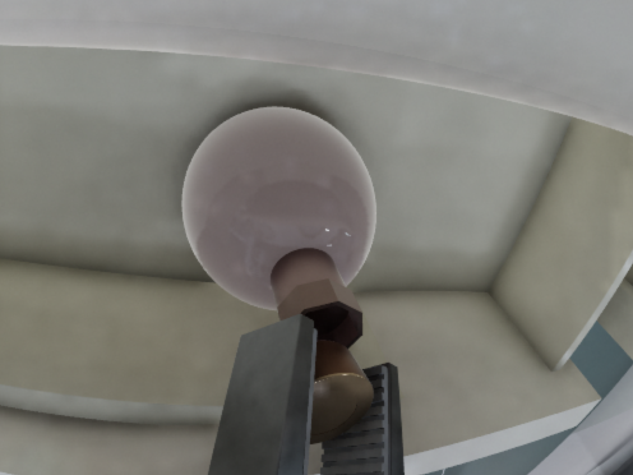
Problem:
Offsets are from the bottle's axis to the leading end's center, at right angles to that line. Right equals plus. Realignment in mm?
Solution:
8.5 mm

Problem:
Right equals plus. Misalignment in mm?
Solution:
-8.5 mm

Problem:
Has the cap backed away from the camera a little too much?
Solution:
Yes

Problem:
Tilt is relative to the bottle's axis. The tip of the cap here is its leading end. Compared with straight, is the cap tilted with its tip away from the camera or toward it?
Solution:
It's tilted with its tip away from the camera.

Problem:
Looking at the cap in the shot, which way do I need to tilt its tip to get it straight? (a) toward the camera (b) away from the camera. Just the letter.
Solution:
a

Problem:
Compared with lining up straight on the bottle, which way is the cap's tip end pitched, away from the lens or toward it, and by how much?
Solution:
Away from the lens, 3°

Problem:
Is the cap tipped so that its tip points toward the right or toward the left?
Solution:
Its tip points toward the left.

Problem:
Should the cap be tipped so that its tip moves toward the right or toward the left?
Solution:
Its tip should move toward the right.
